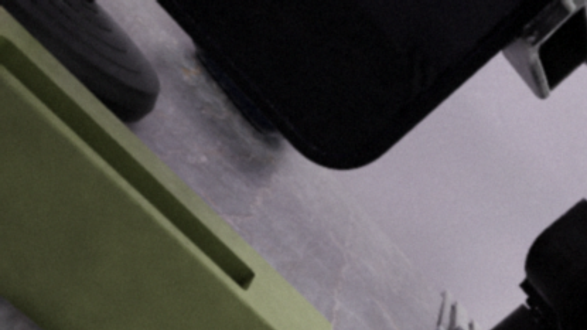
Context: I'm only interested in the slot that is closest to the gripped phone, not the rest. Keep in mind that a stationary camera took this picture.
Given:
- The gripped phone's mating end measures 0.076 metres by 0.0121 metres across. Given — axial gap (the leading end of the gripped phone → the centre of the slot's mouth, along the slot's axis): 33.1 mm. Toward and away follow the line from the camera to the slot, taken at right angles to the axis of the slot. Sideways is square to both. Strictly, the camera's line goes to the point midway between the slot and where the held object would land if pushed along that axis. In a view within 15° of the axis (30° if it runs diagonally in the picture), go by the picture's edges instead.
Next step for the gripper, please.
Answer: Tilt the gripped phone's back end 7° away from the viewer, pivoting on its bottom. Turn it 2° anticlockwise, as seen from its back end. Move the gripped phone 3 mm toward the viewer. Then push it straight in.
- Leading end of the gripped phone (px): [230, 73]
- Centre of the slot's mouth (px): [128, 167]
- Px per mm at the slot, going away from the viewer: 1.4
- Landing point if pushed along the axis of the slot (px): [132, 165]
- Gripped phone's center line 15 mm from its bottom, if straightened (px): [276, 30]
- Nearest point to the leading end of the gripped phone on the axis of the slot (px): [228, 73]
